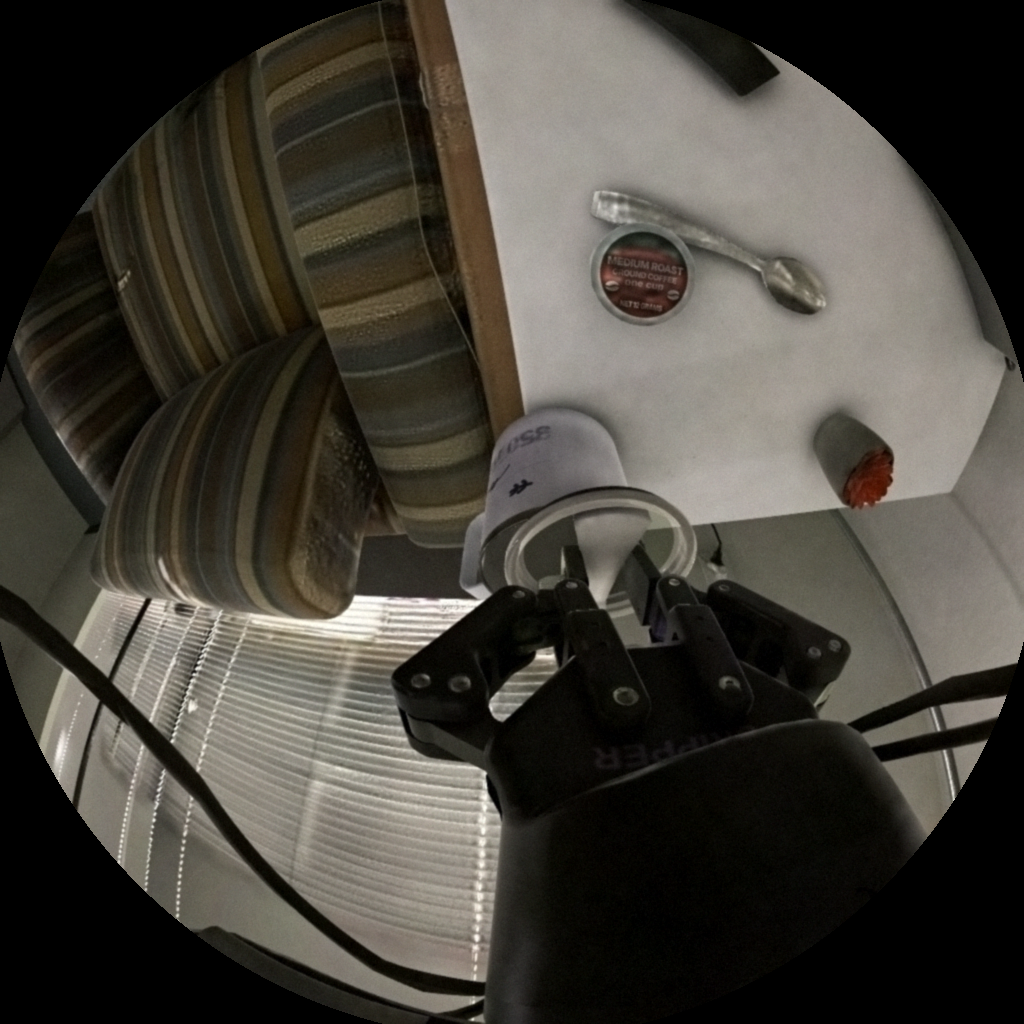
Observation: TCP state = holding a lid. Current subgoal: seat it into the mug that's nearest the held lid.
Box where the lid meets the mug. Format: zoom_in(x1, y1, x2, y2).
zoom_in(320, 290, 800, 770)
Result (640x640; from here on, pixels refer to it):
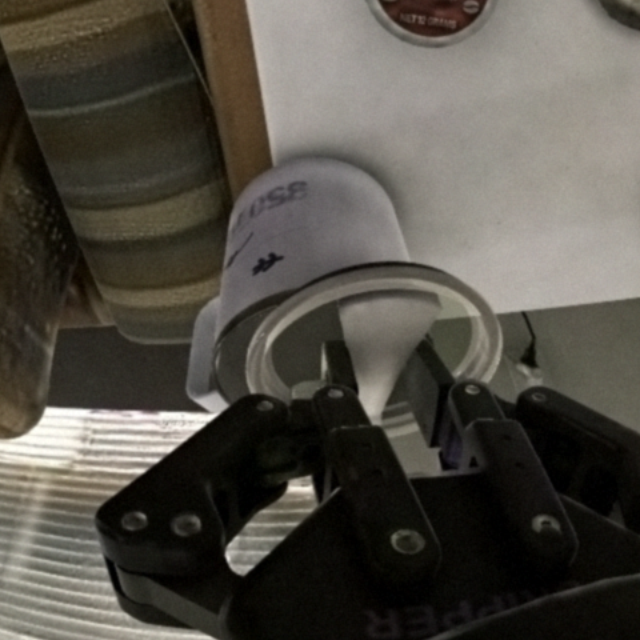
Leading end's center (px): (373, 351)
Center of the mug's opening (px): (324, 377)
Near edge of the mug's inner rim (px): (311, 300)
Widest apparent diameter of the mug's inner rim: 218 px
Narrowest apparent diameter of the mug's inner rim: 131 px
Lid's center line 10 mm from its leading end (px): (376, 373)
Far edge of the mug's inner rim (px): (333, 431)
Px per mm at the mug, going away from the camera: 1.5
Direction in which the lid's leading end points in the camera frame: [0.03, -0.69, 0.73]
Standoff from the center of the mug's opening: 3 mm
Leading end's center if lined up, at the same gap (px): (324, 383)
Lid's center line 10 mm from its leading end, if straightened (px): (376, 374)
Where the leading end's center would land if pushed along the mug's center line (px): (372, 346)

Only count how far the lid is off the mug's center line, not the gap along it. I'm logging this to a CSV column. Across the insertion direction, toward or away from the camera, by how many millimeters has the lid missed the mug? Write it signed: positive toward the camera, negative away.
16

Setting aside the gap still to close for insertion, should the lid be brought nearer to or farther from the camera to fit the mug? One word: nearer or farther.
farther

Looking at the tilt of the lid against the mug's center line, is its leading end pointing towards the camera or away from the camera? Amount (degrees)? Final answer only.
Away, 1°
